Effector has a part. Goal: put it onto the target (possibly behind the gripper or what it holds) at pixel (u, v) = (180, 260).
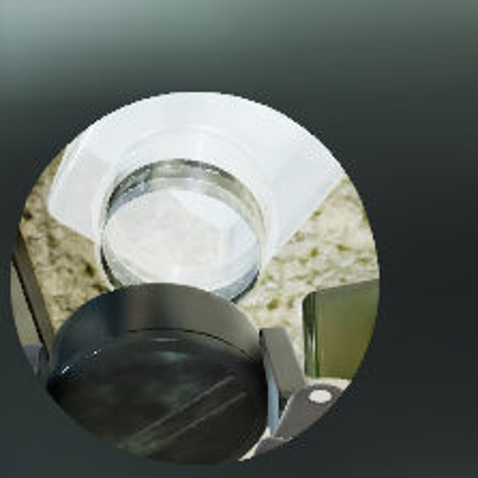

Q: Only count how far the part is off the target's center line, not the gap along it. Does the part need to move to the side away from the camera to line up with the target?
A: No
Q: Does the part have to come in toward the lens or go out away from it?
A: in
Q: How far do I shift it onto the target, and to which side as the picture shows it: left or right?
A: 1.6 mm to the right
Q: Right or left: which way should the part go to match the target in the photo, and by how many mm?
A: Right, 1.6 mm
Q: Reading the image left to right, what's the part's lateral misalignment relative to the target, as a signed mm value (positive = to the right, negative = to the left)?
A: -1.6 mm
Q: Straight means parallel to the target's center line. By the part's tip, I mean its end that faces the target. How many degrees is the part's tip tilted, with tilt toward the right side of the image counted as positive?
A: -8°
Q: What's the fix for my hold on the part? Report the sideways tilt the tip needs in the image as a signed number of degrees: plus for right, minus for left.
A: 8°
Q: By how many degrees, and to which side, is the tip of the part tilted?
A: 8° to the left
